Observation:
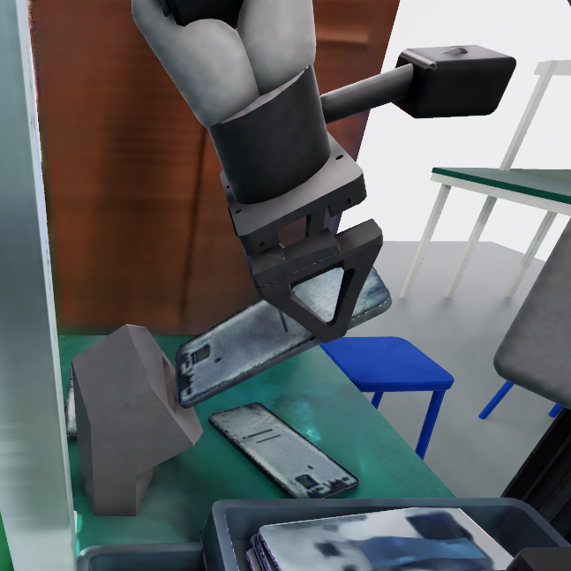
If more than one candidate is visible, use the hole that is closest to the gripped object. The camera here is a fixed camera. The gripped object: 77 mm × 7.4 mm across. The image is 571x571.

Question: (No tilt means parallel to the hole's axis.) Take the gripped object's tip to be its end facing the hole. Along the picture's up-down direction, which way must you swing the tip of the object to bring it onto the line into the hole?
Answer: Downward
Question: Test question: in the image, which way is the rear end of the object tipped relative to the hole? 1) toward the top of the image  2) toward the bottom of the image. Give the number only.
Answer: 2
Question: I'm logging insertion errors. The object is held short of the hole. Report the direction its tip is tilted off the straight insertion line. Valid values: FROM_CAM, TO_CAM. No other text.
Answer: FROM_CAM
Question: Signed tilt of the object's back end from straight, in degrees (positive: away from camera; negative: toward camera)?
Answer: -9°
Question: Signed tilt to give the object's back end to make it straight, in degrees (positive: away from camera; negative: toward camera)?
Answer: +9°
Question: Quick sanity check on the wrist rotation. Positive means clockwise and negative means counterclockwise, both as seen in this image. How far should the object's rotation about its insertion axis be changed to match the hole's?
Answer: 8°
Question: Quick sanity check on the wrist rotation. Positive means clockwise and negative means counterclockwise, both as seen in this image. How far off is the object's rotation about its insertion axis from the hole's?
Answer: -8°
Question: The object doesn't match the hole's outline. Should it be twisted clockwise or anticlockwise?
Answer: clockwise
